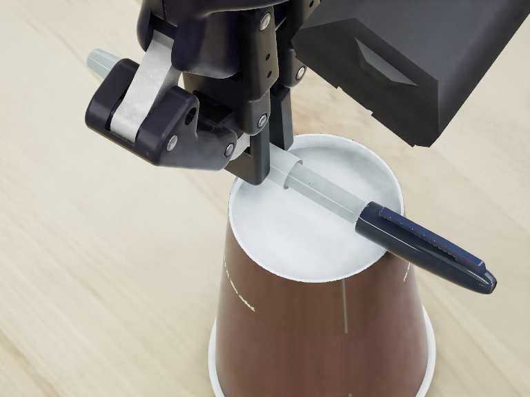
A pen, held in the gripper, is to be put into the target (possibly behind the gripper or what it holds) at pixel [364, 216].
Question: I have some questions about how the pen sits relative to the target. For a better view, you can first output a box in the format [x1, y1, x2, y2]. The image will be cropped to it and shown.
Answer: [260, 140, 400, 280]
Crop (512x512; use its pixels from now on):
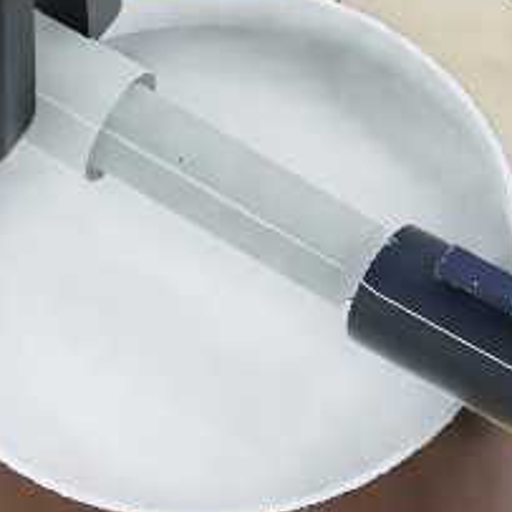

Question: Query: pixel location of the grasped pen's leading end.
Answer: [359, 266]

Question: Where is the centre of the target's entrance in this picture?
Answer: [380, 281]

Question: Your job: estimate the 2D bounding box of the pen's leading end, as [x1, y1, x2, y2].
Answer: [332, 225, 385, 308]

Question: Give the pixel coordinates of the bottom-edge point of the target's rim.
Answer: [353, 330]

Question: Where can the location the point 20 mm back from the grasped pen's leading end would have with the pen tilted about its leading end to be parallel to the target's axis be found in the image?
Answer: [179, 168]

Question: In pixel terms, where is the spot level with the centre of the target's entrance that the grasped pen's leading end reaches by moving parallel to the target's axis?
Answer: [385, 281]

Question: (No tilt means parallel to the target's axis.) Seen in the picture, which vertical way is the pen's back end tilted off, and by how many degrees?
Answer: Up, 2°

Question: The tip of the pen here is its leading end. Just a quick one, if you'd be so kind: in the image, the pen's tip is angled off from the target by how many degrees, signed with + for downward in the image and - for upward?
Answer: +2°

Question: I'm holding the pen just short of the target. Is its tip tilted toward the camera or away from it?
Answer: Away from the camera.

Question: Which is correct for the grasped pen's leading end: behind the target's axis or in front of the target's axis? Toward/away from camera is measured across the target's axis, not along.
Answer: behind

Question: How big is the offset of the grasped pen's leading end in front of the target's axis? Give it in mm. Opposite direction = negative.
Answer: -2
